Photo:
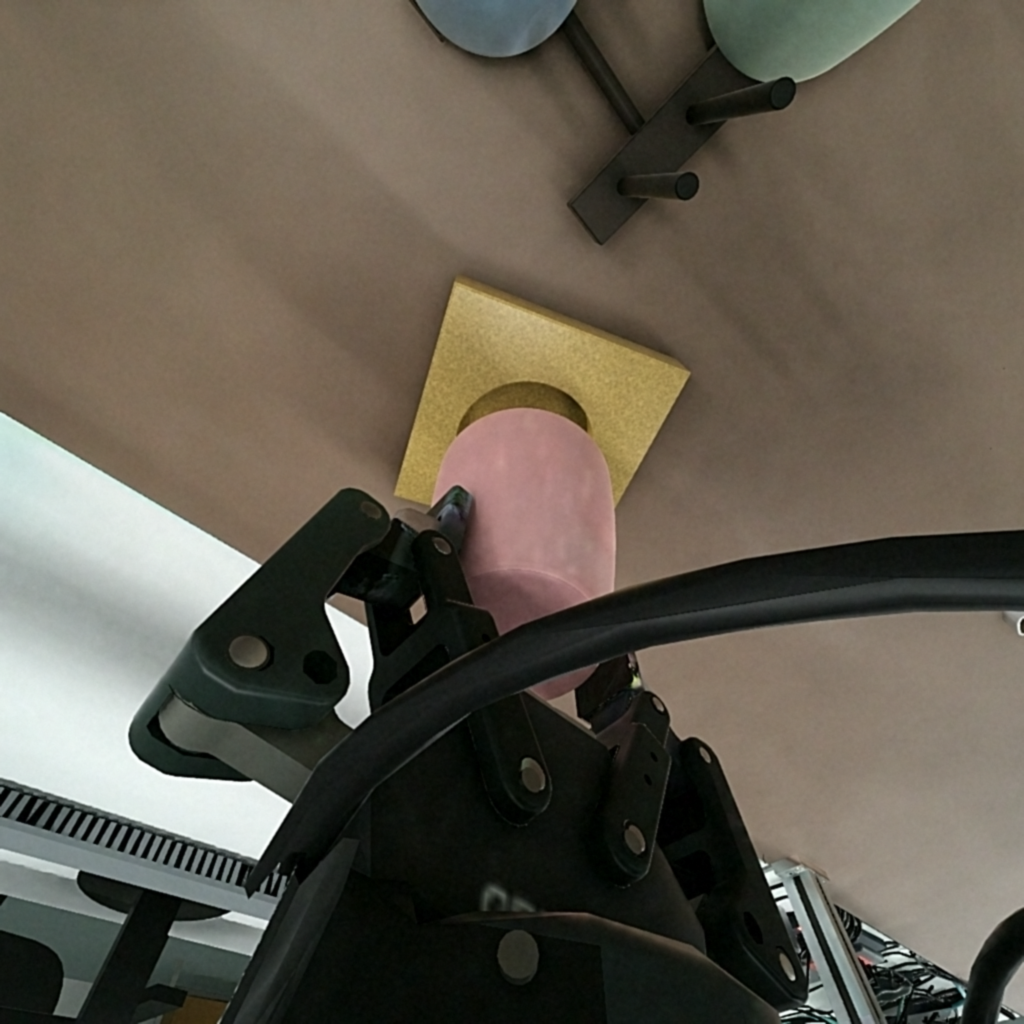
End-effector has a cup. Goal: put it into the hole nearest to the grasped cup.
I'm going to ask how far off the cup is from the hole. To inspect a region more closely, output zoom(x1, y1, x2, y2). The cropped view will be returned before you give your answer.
zoom(260, 100, 840, 680)
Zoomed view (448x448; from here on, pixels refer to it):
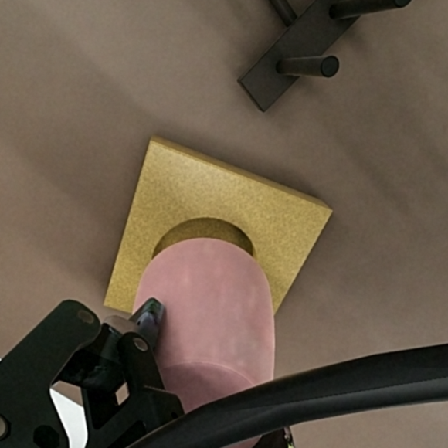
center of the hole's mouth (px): (204, 269)
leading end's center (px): (203, 302)
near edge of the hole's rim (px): (198, 217)
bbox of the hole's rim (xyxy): [150, 217, 257, 315]
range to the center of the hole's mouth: 30.5 cm
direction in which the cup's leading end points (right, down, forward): [0.04, -0.46, 0.89]
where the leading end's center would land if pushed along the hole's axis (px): (198, 257)
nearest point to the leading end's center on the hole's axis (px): (210, 316)
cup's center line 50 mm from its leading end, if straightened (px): (209, 352)
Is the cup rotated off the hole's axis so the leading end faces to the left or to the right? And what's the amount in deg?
right, 4 deg
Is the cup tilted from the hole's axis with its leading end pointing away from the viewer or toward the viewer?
away
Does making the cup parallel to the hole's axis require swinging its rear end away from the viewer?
yes
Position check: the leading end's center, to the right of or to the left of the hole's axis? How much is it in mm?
left, 3.1 mm
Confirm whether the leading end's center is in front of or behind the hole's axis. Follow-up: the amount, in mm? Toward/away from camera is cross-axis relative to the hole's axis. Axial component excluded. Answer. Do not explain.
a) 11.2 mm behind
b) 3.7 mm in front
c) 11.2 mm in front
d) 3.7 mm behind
c
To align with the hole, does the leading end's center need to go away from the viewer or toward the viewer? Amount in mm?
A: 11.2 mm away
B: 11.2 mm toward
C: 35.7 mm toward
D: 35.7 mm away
A
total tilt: 7 deg
